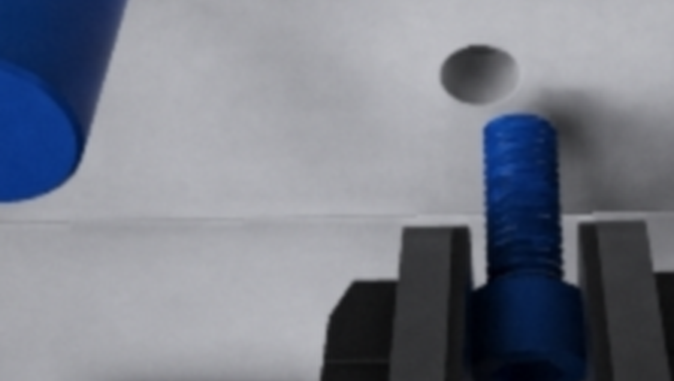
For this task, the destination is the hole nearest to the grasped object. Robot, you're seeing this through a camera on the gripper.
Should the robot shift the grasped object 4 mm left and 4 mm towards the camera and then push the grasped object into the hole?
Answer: Not yet. Swing the grasped object's rear end 16° towards the camera, pivoting on its leading end. Then make that move, and push it straight in.
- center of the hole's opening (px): (480, 76)
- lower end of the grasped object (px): (520, 130)
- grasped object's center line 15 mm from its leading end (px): (524, 254)
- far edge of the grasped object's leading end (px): (519, 148)
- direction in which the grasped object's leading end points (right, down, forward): [-0.02, -0.84, 0.55]
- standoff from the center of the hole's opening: 4 mm
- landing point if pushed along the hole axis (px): (519, 103)
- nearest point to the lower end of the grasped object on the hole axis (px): (480, 103)
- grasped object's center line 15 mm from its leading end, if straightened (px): (522, 231)
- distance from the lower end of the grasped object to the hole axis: 6 mm
